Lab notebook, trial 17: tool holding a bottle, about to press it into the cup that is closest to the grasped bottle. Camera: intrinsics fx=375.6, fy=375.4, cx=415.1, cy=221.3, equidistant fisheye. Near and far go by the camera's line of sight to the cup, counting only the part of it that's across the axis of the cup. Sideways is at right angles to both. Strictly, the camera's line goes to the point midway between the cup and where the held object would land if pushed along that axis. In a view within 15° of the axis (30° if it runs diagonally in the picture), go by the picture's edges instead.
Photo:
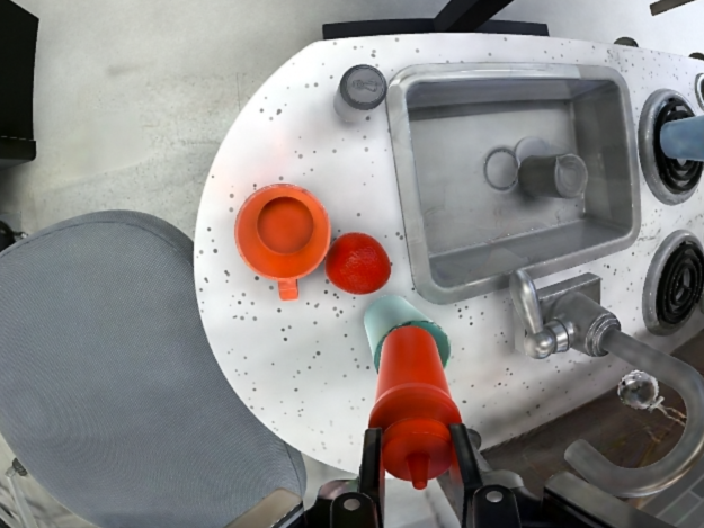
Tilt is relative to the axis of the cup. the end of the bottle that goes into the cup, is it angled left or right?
right
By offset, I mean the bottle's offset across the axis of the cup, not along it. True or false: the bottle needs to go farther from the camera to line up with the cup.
True
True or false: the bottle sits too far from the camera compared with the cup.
False
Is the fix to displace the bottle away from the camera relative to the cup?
Yes
